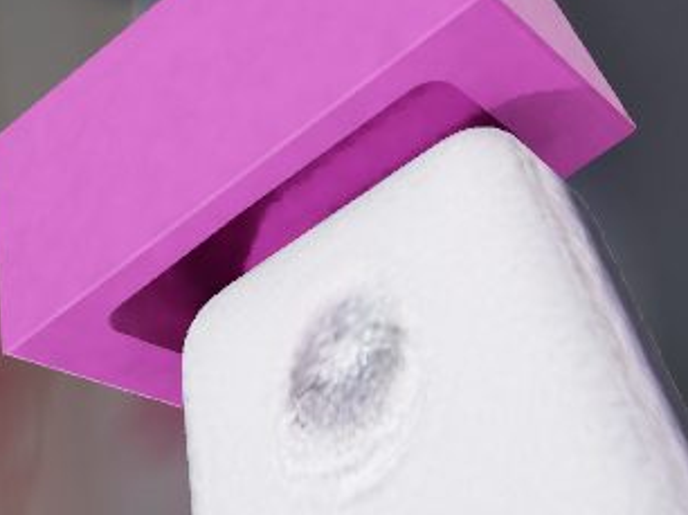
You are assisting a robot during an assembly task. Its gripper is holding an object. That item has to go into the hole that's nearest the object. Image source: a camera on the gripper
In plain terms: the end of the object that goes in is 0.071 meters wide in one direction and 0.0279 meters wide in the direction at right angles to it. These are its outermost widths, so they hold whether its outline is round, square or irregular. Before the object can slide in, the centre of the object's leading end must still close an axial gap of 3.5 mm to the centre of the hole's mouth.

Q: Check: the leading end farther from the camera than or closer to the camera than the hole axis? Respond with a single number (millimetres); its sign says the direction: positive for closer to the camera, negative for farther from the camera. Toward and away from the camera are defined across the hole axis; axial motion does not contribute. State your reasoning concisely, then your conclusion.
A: Leading end at (368, 240), hole at (312, 233)
Gap along the axis ≈ 3.5 mm
Pushed straight in, it lands at (362, 223)
Its miss has a component of 7.6 px farther from the camera
Scale that way ≈ 3.21 px/mm
Offset = 7.6 / 3.21 = 2.4 mm
Answer: -2.4
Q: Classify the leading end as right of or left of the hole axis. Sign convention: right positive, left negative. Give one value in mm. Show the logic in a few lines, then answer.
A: Leading end at (368, 240), hole at (312, 233)
Gap along the axis ≈ 3.5 mm
Pushed straight in, it lands at (362, 223)
Its miss has a component of 50.4 px right
Scale that way ≈ 5.75 px/mm
Offset = 50.4 / 5.75 = 8.8 mm
Answer: 8.8
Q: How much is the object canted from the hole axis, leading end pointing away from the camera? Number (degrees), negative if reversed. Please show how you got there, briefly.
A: Leading end at (368, 240)
30 mm back along its center line: (410, 398)
If it were straight, that would be at (427, 401)
The difference has a component of 7.2 px closer to the camera
At about 2.87 px/mm, that's 7.2 / 2.87 = 2.5 mm
Its rear end leans asin(2.5 / 30) = 5° that way, so its leading end points farther from the camera
Answer: 5
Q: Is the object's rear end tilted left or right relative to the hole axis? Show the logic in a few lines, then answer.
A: Leading end at (368, 240)
30 mm back along its center line: (410, 398)
If it were straight, that would be at (427, 401)
The difference has a component of 15.7 px left
At about 6.59 px/mm, that's 15.7 / 6.59 = 2.4 mm
Its rear end leans asin(2.4 / 30) = 5° that way, so its leading end points right
Answer: left
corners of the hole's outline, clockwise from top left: (92, 322), (433, 69), (530, 145), (215, 366)
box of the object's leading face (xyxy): [197, 115, 541, 346]
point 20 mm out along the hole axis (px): (345, 335)
